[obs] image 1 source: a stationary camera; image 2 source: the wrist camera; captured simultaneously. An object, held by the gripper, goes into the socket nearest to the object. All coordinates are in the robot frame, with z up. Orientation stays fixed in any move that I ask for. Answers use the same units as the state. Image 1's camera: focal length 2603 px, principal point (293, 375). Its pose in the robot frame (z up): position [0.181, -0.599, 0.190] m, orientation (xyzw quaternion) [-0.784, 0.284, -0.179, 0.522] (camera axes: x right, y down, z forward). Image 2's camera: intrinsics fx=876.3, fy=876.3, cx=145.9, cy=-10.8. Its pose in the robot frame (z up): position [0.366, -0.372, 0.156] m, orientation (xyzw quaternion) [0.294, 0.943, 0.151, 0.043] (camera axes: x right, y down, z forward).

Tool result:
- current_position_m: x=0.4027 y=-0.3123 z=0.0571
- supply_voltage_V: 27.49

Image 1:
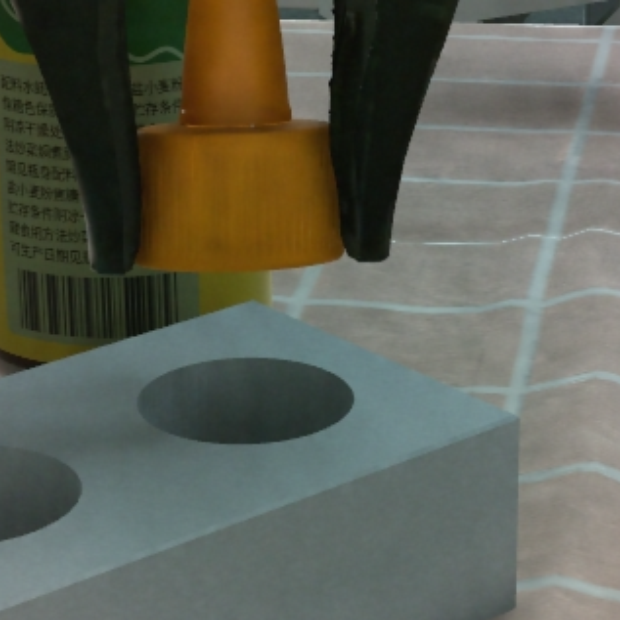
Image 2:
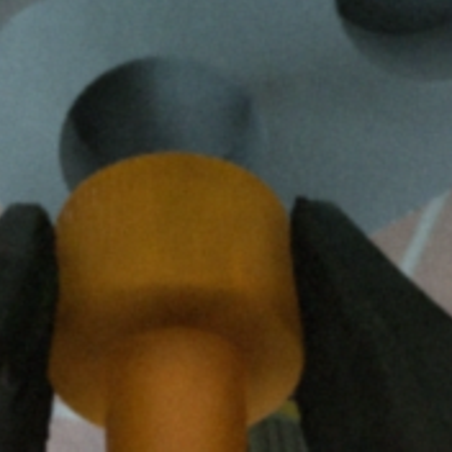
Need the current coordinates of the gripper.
x=0.4027 y=-0.3123 z=0.0571

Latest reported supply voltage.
27.49 V

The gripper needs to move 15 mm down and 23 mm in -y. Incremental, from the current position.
x=0.0000 y=-0.0230 z=-0.0150
